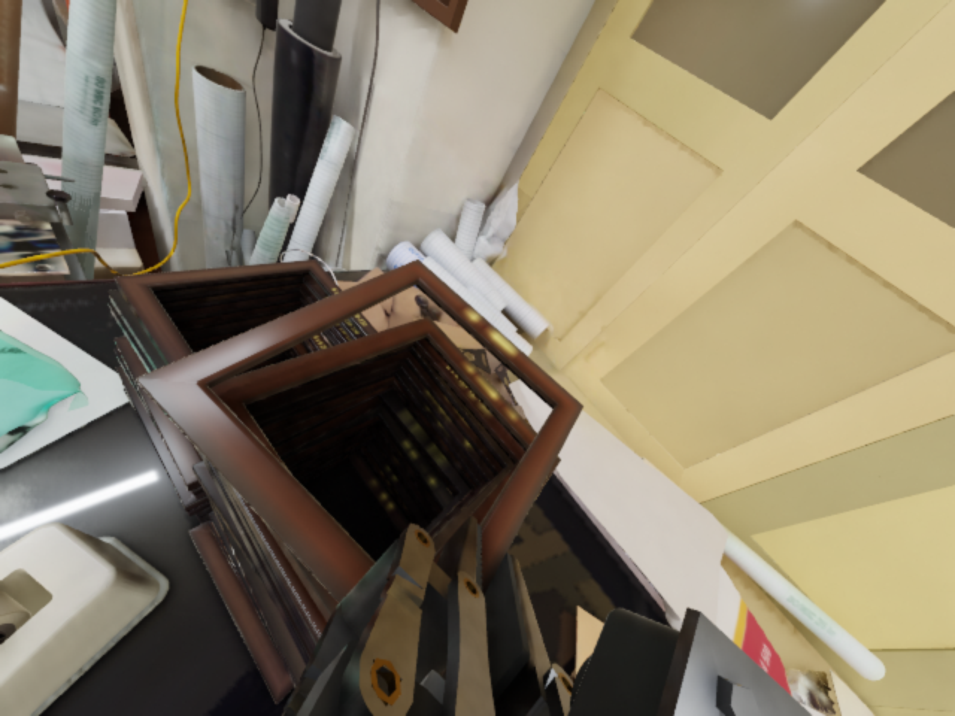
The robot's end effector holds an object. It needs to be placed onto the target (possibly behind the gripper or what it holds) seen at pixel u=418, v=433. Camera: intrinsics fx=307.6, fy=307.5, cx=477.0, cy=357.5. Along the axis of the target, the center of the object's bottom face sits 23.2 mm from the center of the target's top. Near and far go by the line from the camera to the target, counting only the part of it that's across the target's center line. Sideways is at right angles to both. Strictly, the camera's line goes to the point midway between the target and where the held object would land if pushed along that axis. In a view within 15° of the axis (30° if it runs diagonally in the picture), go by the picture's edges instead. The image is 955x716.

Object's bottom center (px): (415, 406)
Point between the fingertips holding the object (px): (480, 556)
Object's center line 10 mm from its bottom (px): (419, 399)
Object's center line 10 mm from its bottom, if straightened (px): (421, 397)
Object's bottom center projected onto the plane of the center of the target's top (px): (403, 424)

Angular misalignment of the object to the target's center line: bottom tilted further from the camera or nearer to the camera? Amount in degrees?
9° further

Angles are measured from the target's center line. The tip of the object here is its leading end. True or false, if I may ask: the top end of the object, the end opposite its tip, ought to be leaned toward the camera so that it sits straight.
False

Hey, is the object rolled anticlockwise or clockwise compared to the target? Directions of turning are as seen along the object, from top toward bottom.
Anticlockwise

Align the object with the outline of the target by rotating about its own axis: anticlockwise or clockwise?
Clockwise

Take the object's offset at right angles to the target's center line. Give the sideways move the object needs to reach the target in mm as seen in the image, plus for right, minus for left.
+11.5 mm

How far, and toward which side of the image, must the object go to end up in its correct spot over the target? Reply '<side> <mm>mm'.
right 11.5mm

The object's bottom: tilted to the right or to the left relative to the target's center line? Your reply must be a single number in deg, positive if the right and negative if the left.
+1

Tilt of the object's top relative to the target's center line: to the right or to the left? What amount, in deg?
1° left

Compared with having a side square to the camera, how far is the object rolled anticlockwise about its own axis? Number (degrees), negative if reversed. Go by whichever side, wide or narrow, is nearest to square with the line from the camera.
-17
